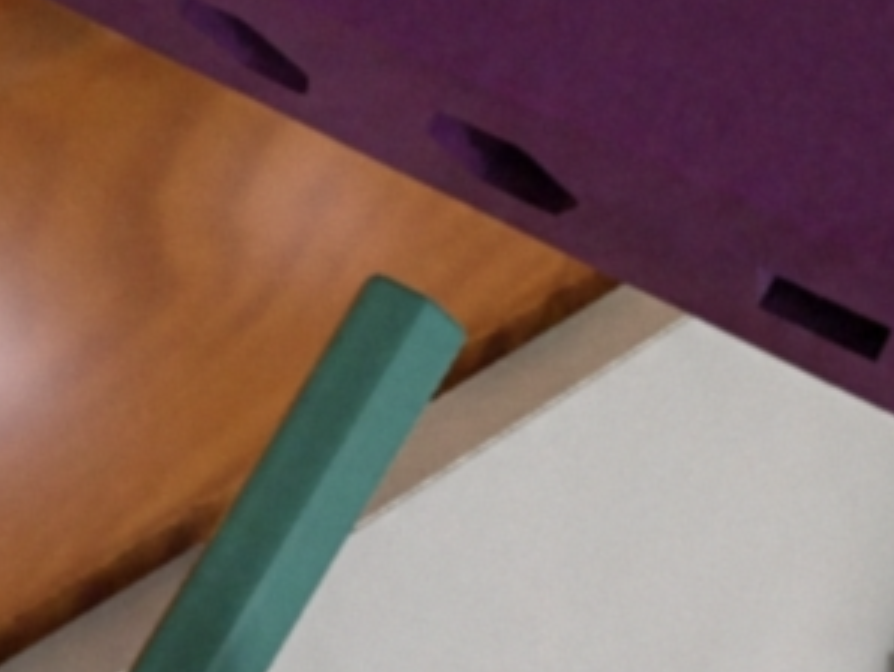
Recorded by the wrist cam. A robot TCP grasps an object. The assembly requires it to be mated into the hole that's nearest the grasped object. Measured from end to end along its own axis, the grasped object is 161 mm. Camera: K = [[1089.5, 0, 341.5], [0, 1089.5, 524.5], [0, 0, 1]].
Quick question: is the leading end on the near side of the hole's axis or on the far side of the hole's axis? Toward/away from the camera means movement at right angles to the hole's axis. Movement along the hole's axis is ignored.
Near side
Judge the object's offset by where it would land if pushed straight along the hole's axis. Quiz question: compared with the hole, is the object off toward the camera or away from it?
Toward it
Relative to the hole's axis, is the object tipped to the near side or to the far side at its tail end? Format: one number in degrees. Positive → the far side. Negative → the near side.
-8
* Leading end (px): [416, 305]
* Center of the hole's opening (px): [500, 166]
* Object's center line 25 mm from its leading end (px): [231, 614]
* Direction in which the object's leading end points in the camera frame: [0.51, -0.86, 0.03]
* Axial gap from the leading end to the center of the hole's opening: 11.7 mm
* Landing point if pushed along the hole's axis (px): [504, 156]
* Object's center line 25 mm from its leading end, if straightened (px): [236, 609]
